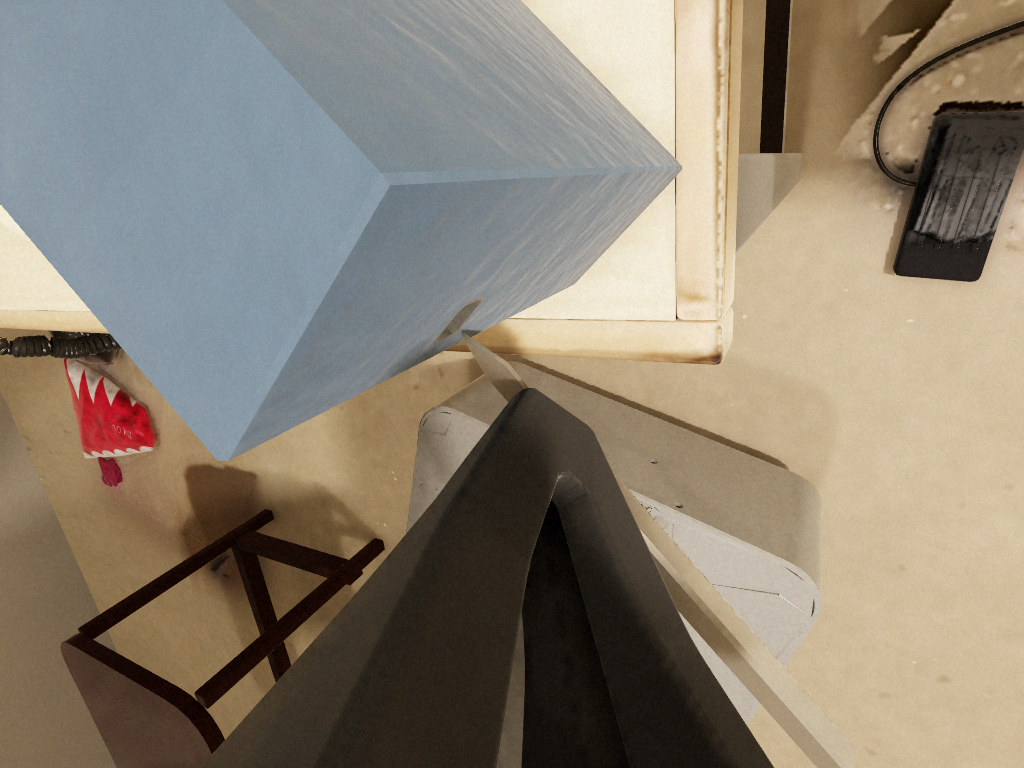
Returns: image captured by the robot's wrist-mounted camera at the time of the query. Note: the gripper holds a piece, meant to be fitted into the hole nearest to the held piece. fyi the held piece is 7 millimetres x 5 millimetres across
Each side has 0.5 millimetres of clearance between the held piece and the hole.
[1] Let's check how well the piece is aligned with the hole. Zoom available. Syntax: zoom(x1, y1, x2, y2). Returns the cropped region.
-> zoom(410, 290, 540, 420)
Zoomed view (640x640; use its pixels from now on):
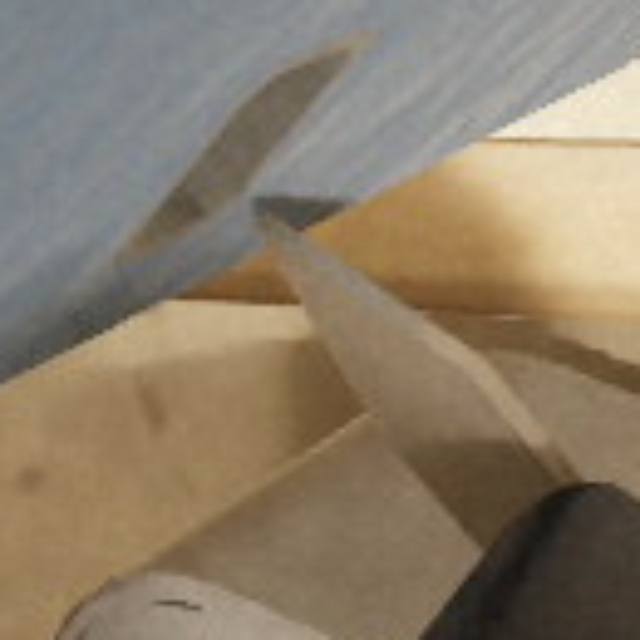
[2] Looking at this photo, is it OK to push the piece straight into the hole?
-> Not yet. Swing the piece's tail end 10° towards the camera, pivoting on its leading end. Roll it 20° clockwise, as seen from its tail end. Move the piece 1.0 mm right and 4.7 mm towards the camera. Then push it straight in.
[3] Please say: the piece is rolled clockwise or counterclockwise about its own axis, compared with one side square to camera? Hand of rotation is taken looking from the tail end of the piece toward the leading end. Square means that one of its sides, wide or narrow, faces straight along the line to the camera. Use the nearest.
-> Clockwise
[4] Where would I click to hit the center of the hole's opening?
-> [241, 148]
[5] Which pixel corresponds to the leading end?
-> [261, 216]
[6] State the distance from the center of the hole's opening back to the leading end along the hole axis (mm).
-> 1.0 mm
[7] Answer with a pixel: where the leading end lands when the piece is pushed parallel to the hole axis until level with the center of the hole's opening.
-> [240, 193]
